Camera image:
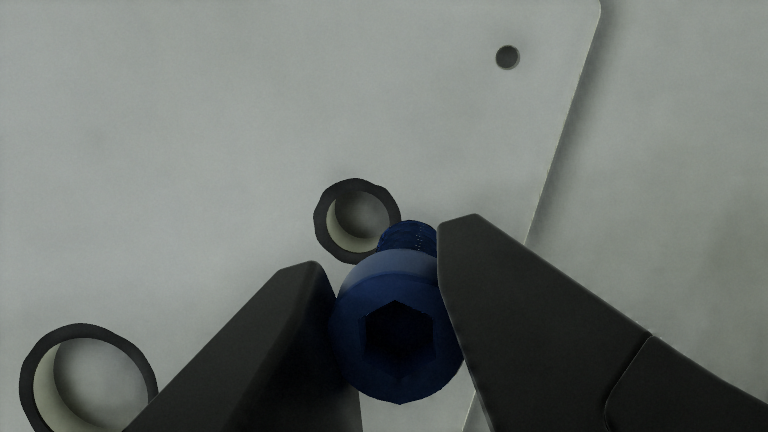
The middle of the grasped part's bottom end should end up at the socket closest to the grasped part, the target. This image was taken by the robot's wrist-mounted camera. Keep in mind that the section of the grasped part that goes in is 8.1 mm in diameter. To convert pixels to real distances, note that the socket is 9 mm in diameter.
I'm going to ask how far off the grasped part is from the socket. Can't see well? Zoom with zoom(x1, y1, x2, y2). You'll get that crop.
zoom(270, 110, 540, 380)
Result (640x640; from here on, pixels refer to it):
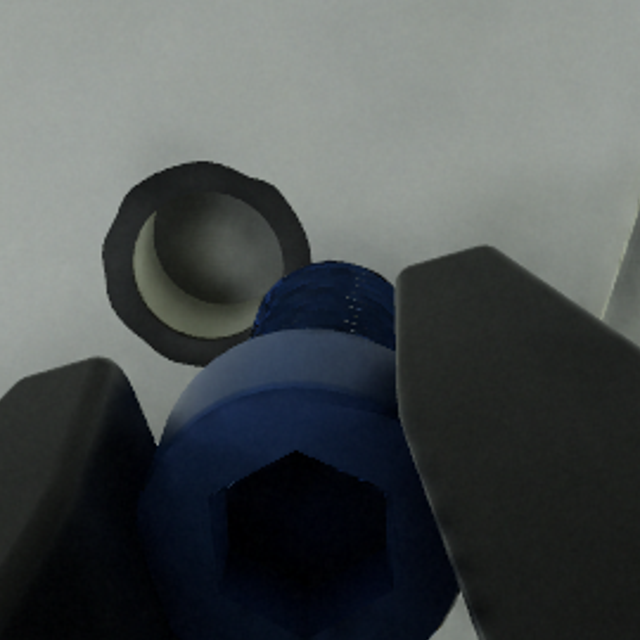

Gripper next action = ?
Tilt the grasped part's rear end 2.3° up in the image, pivoting on its leading end. Shift the grasped part 8.7 mm left and 1.1 mm down in the image. Then slide it straight in.

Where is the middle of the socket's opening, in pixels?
(207, 266)

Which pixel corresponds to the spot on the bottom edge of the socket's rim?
(207, 341)

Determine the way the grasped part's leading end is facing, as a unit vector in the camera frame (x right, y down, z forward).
[0.07, -0.24, 0.97]

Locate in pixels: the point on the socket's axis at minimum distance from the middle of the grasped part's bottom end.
(161, 353)

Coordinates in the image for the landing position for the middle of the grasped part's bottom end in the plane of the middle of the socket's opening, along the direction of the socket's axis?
(352, 251)
